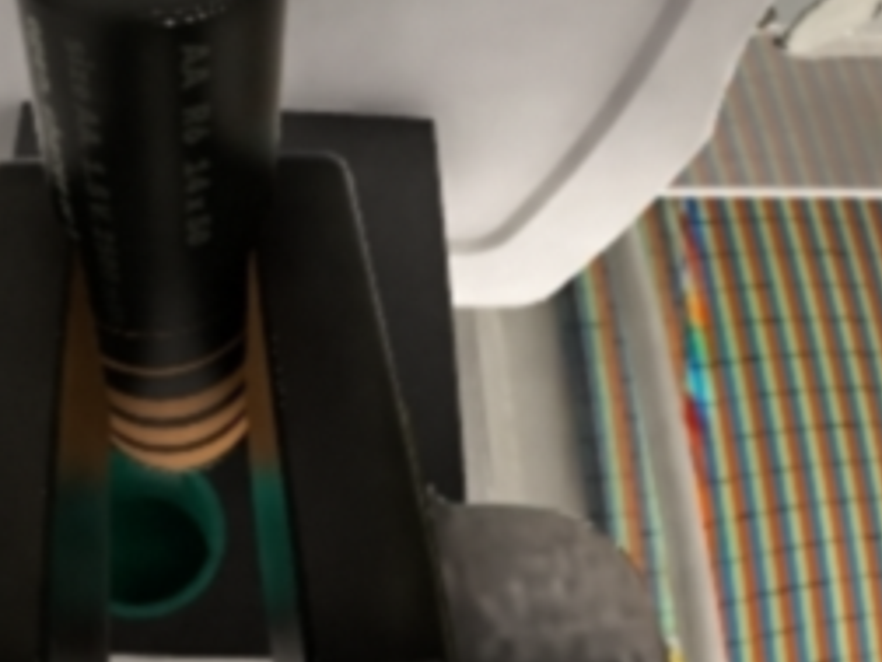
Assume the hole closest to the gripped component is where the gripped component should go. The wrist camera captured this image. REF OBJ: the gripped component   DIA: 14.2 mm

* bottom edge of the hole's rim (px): [133, 605]
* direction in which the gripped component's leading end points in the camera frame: [-0.06, 0.59, 0.81]
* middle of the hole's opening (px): [136, 530]
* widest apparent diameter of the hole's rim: 153 px
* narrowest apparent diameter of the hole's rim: 148 px
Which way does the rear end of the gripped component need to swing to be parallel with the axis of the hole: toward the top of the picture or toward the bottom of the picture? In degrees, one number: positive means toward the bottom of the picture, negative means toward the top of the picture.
8
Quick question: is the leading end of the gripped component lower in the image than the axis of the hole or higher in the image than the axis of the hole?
higher
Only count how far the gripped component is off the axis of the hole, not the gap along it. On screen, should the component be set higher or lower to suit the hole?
lower
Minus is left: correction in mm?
-5.0 mm
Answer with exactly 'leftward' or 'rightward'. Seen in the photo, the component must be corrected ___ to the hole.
leftward
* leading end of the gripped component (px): [179, 408]
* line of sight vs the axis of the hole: 12°
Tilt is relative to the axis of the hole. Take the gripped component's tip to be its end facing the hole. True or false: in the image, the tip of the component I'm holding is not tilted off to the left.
True
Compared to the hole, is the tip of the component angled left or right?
Right.
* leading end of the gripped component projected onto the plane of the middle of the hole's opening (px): [181, 489]
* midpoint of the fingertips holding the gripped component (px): [168, 249]
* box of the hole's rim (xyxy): [60, 457, 213, 605]
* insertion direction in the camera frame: [-0.09, 0.47, 0.88]
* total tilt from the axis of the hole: 8°
